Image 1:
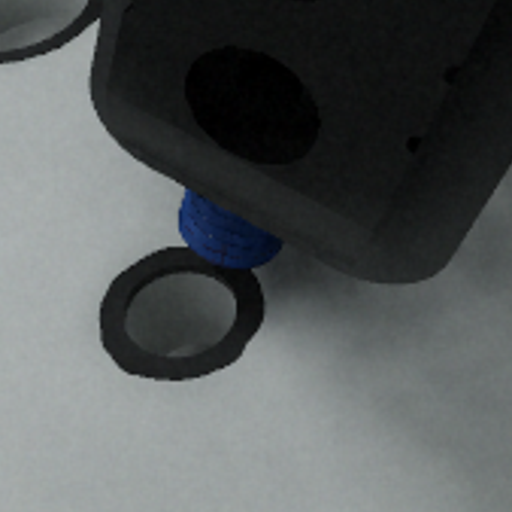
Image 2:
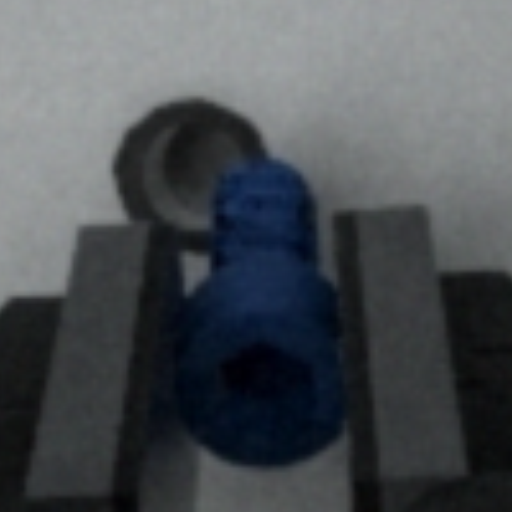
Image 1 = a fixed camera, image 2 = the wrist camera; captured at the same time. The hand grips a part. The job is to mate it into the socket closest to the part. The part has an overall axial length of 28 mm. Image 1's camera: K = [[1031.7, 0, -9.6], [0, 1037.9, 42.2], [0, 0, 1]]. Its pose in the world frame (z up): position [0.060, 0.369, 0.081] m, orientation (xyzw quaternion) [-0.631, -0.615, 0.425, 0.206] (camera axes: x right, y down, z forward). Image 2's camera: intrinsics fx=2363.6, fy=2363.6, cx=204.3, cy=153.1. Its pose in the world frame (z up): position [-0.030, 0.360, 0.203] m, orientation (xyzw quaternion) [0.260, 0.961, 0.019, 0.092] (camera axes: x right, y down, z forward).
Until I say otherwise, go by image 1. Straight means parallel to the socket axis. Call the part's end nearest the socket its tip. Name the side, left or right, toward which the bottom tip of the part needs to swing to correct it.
right
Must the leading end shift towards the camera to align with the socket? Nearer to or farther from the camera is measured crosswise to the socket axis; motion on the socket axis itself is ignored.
Yes
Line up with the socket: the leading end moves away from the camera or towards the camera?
Towards
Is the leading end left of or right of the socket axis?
Right
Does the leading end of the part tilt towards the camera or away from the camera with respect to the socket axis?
Away
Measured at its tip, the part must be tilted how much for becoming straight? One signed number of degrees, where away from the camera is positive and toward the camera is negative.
-7°
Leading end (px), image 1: x=229, y=228
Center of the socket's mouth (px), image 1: x=178, y=309
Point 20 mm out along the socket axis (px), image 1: x=124, y=116
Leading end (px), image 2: x=263, y=204
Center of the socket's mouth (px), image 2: x=193, y=177
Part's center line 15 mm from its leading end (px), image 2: x=262, y=296
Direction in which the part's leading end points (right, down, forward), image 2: [0.03, -0.43, 0.90]
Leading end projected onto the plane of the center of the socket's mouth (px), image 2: x=269, y=200
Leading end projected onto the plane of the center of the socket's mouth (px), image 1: x=236, y=259
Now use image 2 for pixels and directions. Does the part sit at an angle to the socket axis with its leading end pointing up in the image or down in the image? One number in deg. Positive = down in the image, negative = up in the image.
-20
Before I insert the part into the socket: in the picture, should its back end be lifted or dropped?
Lifted
